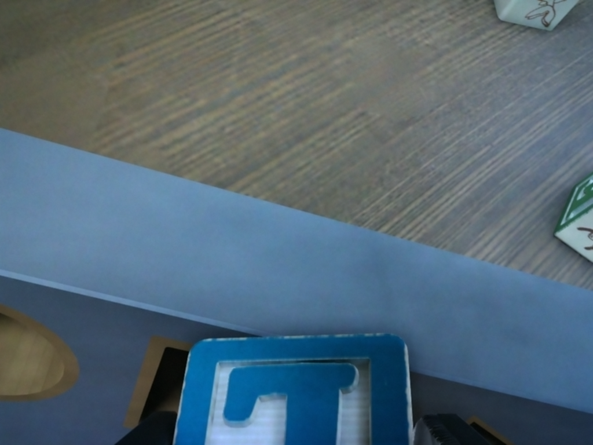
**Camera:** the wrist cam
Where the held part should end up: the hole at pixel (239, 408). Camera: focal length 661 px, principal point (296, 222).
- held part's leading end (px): (311, 382)
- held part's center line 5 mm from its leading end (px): (309, 413)
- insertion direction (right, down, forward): [0.07, -0.75, 0.66]
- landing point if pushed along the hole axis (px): (311, 369)

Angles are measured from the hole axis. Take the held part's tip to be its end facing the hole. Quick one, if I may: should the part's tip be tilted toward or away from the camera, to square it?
Away

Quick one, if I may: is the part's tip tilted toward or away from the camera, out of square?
Toward

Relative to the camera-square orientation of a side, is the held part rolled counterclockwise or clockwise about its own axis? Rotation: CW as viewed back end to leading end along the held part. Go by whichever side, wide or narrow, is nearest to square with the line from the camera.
counterclockwise

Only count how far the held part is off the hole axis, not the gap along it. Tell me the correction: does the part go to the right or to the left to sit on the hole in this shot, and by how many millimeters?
To the left, 11.3 millimeters

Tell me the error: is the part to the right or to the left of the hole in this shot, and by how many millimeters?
To the right, 11.3 millimeters

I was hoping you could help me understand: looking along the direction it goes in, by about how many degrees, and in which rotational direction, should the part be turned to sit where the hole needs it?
27° clockwise

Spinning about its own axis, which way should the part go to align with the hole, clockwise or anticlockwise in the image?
It should go clockwise.

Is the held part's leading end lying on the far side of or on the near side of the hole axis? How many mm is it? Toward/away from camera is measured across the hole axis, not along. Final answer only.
16.2 mm to the near side

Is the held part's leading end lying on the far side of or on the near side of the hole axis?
near side
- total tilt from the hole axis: 2 deg
